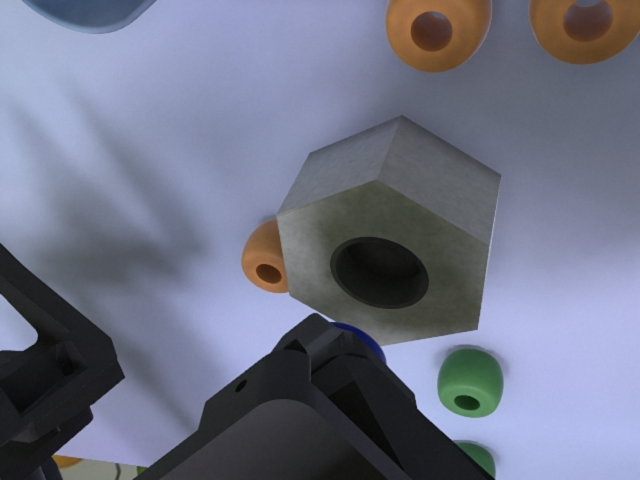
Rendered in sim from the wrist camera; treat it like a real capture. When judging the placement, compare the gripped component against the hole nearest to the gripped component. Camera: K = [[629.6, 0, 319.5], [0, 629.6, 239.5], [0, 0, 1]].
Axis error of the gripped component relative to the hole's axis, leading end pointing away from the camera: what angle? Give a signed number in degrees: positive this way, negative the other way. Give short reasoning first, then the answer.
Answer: If it were straight, the gripped component would be seen about 54° from end-on
It's seen about 59° from end-on
Its back end leans 59 - 54 = 5° further from the camera, so its leading end points nearer to the camera
So: -5
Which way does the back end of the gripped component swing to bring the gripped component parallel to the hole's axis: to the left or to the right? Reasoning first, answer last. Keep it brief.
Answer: Leading end at (351,346)
10 mm back along its center line: (338,370)
If it were straight, that would be at (343,371)
The difference has a component of 5.0 px to the left
At about 3.29 px/mm, that's 5.0 / 3.29 = 1.5 mm
Its back end leans asin(1.5 / 10) = 9° that way, so its leading end points to the right
So: right
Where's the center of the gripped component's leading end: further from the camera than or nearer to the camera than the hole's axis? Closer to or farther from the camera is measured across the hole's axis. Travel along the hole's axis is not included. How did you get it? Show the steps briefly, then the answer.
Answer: Leading end at (351,346), hole at (378,274)
Gap along the axis ≈ 25.7 mm
Pushed straight in, it lands at (371,287)
Its miss has a component of 14.8 px further from the camera
Scale that way ≈ 1.96 px/mm
Offset = 14.8 / 1.96 = 7.6 mm
So: further
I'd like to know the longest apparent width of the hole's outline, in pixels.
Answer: 90 px
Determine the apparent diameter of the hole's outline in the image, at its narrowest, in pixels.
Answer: 60 px
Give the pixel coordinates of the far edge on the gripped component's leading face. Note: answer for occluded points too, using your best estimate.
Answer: (346,365)
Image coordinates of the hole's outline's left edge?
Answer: (336,260)
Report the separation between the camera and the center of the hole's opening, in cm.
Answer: 21.2 cm
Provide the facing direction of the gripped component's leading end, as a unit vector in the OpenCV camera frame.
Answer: [0.45, -0.65, 0.61]
